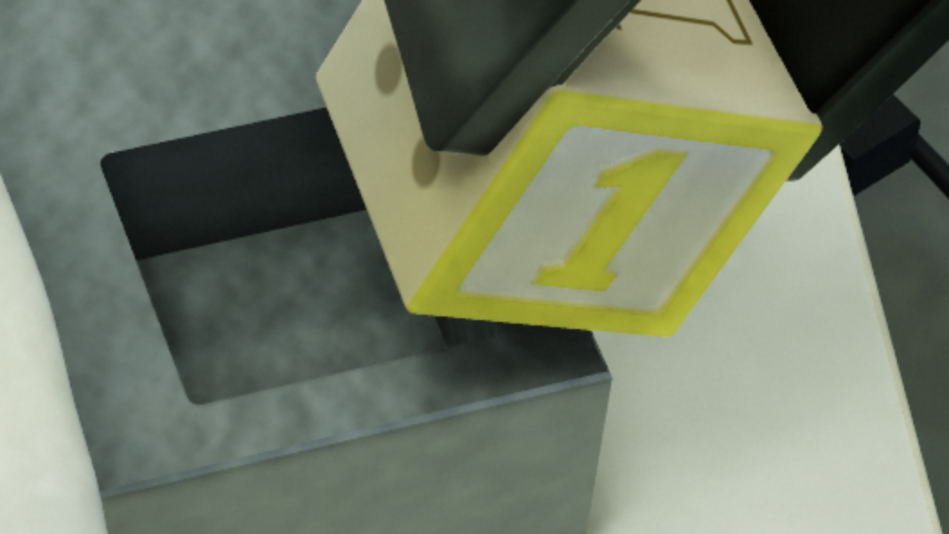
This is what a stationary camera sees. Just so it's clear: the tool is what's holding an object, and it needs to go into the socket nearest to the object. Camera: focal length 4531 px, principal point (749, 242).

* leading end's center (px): (491, 209)
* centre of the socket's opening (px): (298, 244)
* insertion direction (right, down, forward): [-0.12, 0.62, 0.78]
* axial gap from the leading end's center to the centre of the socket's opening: 11.1 mm
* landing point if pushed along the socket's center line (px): (482, 281)
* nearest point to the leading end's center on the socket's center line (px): (303, 172)
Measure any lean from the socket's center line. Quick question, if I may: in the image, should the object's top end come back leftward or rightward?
It should come back 22° leftward.
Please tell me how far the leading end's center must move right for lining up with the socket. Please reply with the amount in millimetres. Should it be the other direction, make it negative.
-18.1
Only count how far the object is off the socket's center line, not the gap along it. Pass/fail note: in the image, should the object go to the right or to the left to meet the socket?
To the left
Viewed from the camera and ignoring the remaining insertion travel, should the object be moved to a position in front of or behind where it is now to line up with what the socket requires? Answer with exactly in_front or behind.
behind
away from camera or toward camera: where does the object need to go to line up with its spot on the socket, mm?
away from camera, 2.2 mm
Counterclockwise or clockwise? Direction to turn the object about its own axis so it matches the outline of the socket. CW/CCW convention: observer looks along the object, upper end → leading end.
counterclockwise
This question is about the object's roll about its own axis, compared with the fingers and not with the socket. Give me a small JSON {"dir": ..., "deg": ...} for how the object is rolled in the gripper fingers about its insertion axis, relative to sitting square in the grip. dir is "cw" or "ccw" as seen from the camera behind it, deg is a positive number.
{"dir": "cw", "deg": 2}
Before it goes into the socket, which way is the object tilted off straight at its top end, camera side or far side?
Far side
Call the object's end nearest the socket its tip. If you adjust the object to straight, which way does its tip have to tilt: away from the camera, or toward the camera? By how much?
Away from the camera, 11 degrees
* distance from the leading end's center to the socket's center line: 18.2 mm
